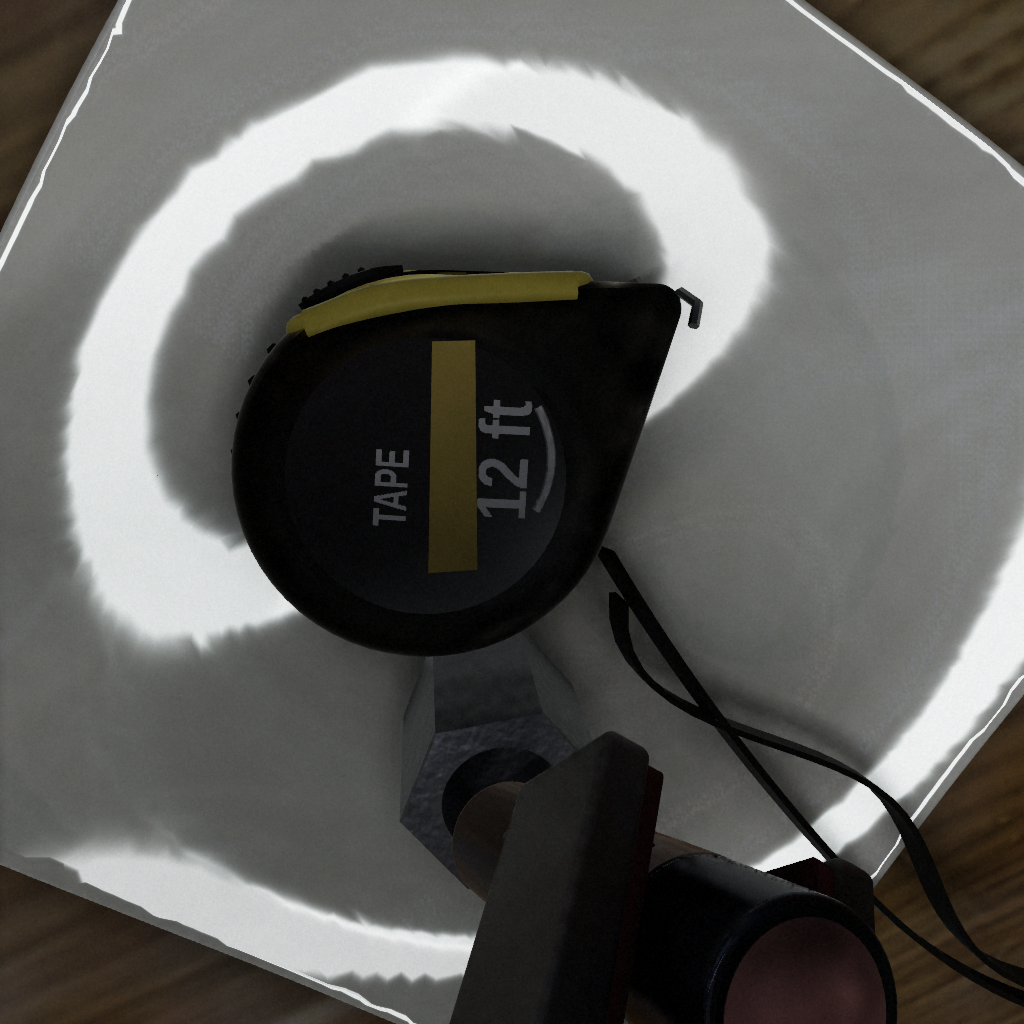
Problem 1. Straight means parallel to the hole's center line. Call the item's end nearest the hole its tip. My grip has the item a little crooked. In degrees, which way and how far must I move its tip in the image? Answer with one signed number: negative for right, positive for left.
-16.4°

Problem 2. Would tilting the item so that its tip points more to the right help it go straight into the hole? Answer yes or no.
yes

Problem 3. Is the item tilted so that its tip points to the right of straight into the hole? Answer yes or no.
no

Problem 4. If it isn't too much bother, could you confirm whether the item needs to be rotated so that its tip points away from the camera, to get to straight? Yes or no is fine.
No
